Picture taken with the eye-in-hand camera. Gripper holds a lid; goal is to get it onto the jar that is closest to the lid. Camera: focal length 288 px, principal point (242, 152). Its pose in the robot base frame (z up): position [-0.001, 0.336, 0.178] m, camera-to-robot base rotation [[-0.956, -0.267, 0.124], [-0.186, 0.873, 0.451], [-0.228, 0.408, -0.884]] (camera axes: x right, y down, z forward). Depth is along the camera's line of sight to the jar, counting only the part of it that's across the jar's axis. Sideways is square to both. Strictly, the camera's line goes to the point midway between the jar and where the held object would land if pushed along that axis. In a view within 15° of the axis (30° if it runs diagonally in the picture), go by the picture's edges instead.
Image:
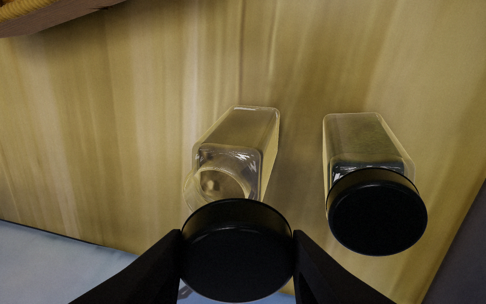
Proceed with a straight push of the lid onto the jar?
Not yet. Swing the lid's tail end 15.3 degrees left, pivoting on its leading end. Move the lid 16.7 mm left and 12.5 mm farther from the camera. Then push it straight on.
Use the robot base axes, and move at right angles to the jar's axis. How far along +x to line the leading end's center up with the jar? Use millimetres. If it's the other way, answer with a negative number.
18.8
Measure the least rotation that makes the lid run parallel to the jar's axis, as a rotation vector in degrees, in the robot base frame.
[3, 15, 0]
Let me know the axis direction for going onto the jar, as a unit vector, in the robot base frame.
[0.00, 0.00, -1.00]
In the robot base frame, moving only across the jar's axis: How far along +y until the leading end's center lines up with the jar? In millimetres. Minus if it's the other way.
9.1
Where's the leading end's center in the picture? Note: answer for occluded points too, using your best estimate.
(236, 240)
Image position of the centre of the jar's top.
(215, 197)
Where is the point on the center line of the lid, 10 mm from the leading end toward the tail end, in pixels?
(236, 261)
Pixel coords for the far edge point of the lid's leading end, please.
(218, 274)
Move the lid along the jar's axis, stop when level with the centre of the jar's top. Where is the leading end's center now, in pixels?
(253, 193)
